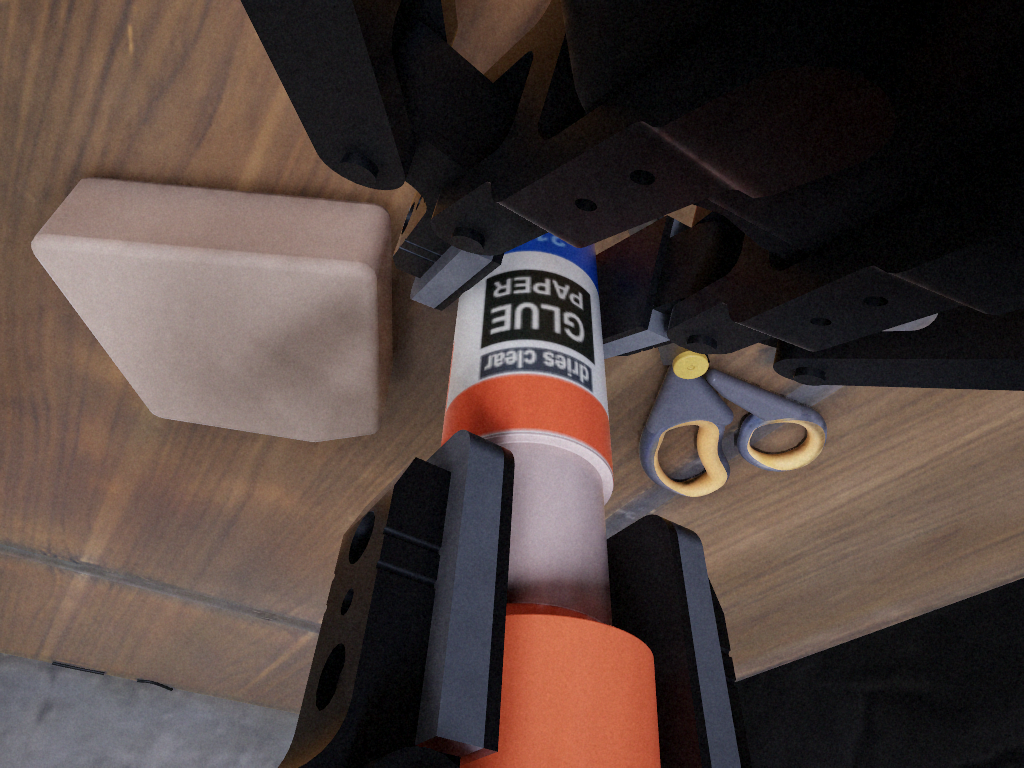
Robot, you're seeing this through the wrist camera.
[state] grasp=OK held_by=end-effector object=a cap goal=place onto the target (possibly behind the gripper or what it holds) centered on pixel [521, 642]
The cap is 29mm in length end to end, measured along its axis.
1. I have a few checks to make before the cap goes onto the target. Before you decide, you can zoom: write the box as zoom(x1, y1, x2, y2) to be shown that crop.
zoom(350, 398, 720, 768)
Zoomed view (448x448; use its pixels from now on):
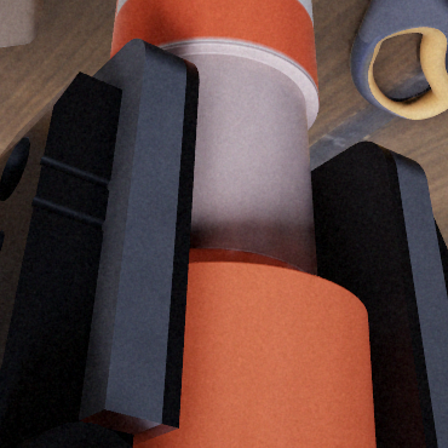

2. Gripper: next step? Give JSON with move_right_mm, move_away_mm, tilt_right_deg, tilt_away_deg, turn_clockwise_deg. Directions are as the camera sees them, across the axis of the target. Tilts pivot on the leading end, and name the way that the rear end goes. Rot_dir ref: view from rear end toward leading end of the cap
{"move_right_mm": -2.9, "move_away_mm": 2.3, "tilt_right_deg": 2, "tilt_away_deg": -1, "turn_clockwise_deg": 0}
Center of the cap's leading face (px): x=235, y=314
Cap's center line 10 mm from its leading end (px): x=232, y=419
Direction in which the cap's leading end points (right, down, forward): [0.06, -0.75, 0.66]
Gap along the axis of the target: 2.8 mm
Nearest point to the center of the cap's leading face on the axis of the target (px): x=207, y=321
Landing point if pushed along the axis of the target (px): x=235, y=287
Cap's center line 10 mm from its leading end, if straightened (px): x=235, y=419
